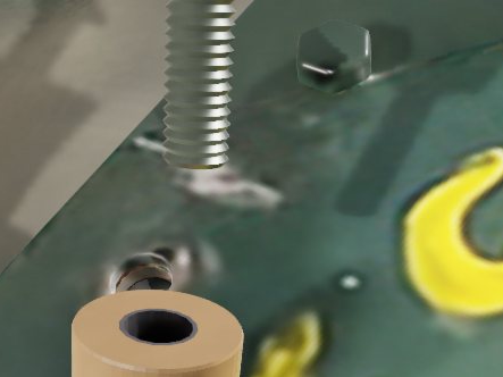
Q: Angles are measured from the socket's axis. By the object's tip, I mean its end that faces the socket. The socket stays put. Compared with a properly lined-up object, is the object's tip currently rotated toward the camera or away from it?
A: The tip is rotated 5° toward the camera.

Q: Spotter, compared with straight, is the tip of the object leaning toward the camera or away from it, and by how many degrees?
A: Toward the camera, 5°

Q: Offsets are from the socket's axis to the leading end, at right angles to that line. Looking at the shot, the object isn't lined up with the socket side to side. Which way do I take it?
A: Left

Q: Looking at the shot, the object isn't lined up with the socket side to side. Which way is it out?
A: Right

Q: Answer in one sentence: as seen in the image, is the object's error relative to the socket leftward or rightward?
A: Its error is rightward.

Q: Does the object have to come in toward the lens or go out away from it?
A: out

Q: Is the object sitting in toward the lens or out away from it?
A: in

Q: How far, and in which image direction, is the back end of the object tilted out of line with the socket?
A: 2° to the left

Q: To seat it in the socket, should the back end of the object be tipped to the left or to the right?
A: right

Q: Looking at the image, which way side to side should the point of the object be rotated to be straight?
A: Left
